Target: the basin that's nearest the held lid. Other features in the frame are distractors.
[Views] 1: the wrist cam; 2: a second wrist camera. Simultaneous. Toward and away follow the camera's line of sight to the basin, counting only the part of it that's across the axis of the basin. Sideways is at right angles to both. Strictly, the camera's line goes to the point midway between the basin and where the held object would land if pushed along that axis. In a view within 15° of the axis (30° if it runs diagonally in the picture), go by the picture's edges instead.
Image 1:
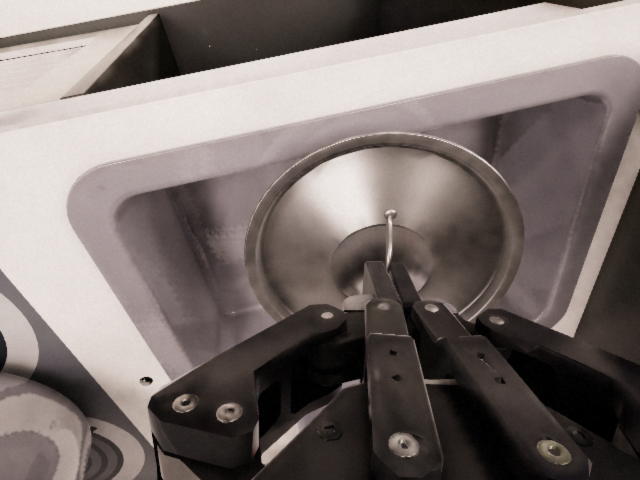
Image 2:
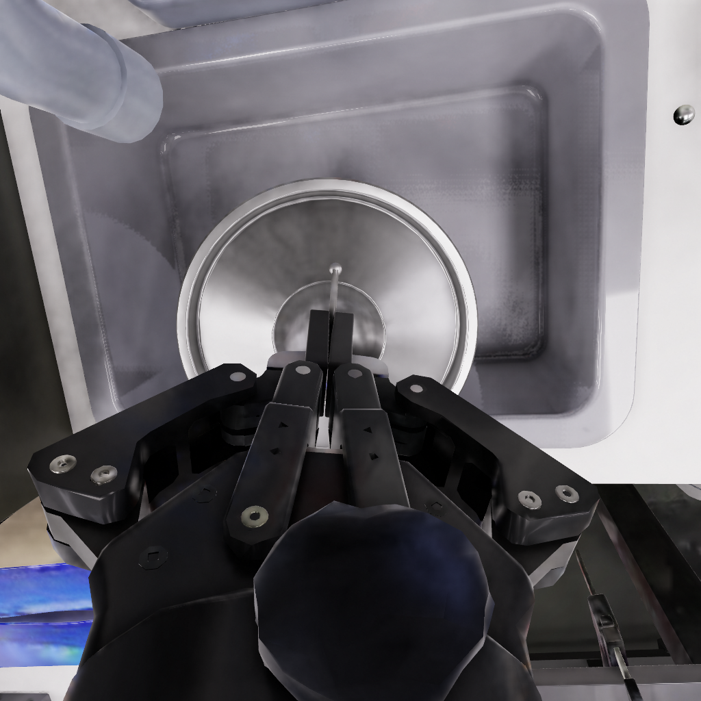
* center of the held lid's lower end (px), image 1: (379, 254)
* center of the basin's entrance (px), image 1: (379, 278)
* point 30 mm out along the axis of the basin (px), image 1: (398, 319)
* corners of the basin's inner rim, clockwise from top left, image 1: (97, 202), (618, 87), (545, 323), (215, 409)
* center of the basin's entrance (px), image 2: (321, 249)
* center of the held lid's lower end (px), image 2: (329, 331)
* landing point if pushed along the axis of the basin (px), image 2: (337, 323)
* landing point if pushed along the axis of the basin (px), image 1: (368, 232)

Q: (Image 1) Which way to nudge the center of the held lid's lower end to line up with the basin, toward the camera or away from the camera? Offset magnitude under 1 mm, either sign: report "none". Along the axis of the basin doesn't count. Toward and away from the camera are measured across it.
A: away

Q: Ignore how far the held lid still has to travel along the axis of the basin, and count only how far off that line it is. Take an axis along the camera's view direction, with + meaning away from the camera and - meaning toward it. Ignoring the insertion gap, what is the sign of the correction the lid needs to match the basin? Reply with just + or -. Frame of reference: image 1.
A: +

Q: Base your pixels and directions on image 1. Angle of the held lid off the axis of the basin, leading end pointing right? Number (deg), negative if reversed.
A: 10.4

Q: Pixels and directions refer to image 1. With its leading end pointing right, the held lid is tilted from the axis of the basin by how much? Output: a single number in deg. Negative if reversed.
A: 10.4

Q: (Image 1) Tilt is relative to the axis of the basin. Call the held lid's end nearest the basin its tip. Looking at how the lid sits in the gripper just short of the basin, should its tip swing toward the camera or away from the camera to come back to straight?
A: Its tip should swing 7.4° toward the camera.

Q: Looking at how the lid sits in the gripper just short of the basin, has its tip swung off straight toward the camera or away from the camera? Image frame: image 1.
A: Its tip has swung 7.4° away from the camera.

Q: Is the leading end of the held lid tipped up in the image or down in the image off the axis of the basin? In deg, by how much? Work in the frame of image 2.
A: up, 3.0°

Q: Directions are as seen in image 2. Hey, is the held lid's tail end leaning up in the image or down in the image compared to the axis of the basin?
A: down

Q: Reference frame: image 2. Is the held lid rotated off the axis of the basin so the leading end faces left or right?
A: left

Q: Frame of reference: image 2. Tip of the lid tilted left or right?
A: Left

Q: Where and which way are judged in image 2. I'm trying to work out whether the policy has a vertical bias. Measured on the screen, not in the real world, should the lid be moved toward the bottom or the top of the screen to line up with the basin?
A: Top

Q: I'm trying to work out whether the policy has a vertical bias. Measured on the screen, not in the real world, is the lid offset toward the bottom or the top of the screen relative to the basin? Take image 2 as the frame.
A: Bottom
